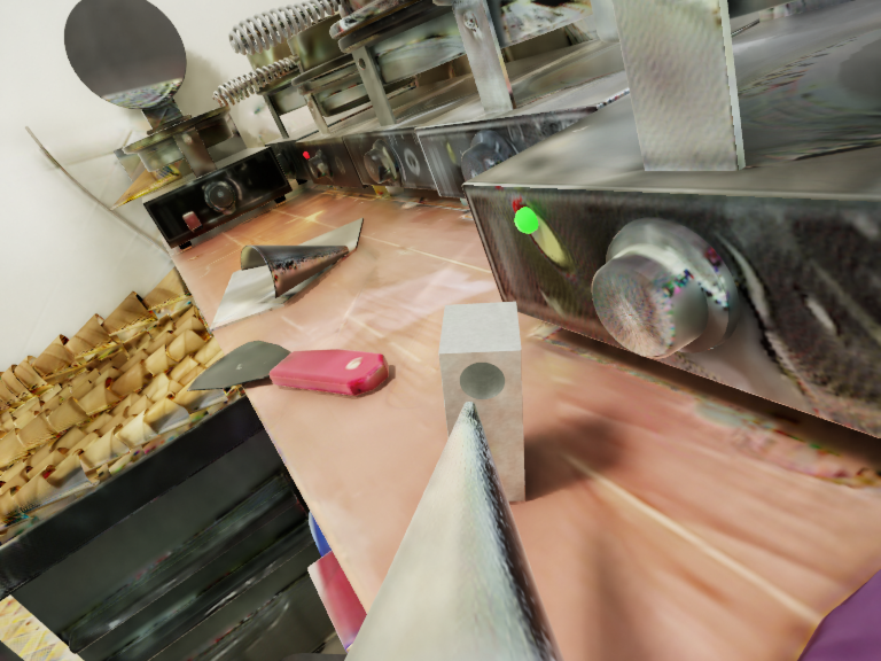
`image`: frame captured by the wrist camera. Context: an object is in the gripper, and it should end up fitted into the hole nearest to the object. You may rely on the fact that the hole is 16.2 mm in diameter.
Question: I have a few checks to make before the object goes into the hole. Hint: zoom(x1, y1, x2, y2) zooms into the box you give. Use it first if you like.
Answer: zoom(320, 310, 580, 570)
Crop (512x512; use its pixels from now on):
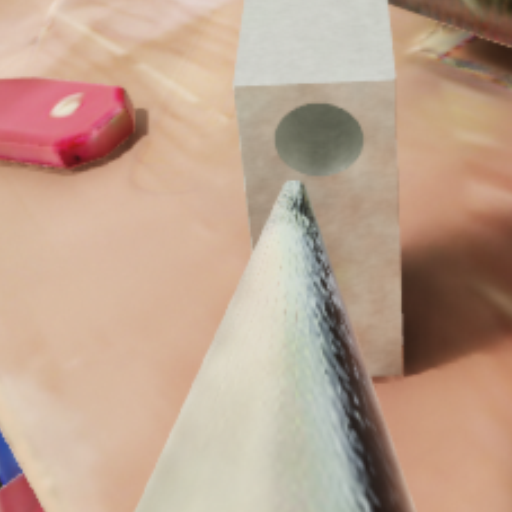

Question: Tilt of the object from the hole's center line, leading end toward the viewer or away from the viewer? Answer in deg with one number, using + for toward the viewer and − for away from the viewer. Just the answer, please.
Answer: -1

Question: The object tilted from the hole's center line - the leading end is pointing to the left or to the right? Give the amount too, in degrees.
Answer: 0 degrees

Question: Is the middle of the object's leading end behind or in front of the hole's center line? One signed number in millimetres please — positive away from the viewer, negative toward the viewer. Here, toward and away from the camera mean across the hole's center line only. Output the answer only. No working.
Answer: -4.5

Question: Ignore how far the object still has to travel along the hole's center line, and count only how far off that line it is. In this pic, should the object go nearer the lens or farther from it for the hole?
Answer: Farther
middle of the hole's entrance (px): (318, 140)
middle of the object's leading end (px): (294, 183)
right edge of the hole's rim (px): (363, 141)
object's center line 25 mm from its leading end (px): (289, 284)
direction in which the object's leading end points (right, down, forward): [0.07, -0.48, 0.88]
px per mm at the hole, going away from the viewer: 4.5
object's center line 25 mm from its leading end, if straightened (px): (290, 287)
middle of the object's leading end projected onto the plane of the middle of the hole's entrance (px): (297, 119)
